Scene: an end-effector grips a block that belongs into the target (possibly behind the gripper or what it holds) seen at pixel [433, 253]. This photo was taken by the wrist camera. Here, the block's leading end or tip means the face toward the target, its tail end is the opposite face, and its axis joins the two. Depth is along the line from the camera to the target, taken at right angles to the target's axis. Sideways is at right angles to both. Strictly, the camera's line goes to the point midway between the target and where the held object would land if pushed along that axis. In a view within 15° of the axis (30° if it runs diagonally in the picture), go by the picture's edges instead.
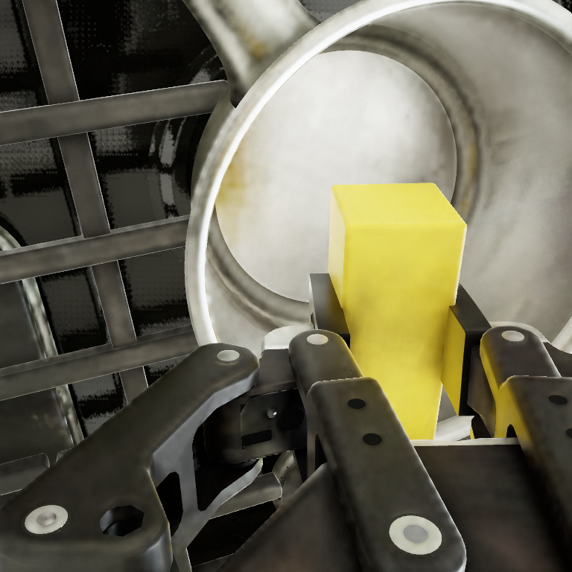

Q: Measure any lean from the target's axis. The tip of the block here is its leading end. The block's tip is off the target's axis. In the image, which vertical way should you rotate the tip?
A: Down

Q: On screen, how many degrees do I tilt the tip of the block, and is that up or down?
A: 11°, down
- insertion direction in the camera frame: [-0.29, -0.43, 0.86]
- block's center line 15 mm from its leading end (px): (383, 339)

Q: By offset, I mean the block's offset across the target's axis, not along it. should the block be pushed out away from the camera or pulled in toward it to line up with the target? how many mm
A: pushed out away from the camera, 12.0 mm

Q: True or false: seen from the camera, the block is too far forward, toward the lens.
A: True

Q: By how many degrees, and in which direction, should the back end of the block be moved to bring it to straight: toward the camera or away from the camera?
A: 8°, away from the camera

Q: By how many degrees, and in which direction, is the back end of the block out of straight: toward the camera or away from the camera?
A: 8°, toward the camera
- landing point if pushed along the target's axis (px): (355, 290)
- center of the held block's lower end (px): (372, 310)
